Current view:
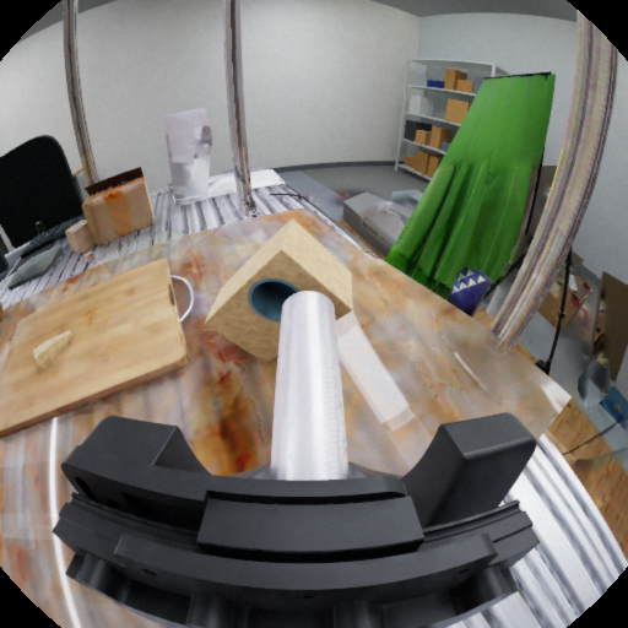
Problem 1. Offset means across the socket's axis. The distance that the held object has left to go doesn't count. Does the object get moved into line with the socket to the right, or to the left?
left
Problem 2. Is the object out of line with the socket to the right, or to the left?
right
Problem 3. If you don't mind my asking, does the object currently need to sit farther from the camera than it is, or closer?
farther
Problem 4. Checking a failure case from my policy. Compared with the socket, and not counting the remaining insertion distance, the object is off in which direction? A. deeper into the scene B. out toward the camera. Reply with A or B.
B
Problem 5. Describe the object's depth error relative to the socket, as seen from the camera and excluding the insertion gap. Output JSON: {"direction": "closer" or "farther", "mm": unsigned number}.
{"direction": "closer", "mm": 9.1}
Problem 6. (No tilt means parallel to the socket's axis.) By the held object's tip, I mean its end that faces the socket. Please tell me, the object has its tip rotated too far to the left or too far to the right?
Too far to the left.
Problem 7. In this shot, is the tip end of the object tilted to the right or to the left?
It's tilted to the left.
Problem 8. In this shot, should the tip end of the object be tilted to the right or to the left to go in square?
It should be tilted to the right.
